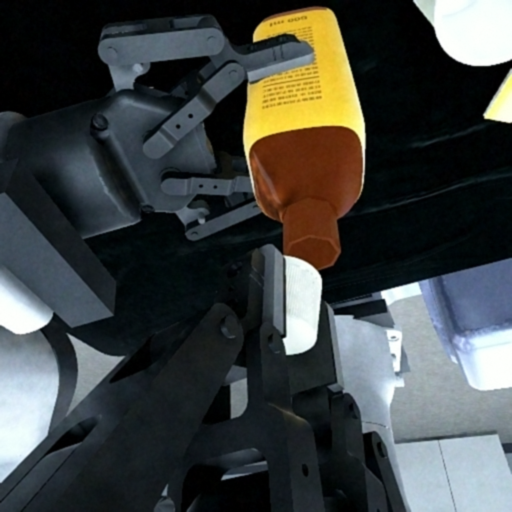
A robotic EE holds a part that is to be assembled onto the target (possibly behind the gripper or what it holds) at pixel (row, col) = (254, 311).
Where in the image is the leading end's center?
(284, 279)
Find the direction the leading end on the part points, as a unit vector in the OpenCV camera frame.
[0.19, -0.74, 0.64]
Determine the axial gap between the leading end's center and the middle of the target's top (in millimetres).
12 mm
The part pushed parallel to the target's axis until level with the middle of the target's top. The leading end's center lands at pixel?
(284, 256)
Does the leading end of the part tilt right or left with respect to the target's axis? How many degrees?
Right, 8°
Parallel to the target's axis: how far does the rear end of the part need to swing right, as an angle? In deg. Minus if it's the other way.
8
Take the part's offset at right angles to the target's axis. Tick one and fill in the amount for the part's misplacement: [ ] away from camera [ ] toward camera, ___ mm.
Away from camera, 1 mm
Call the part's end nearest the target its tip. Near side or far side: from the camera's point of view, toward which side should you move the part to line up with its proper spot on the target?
Near side
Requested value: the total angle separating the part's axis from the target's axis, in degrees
8°
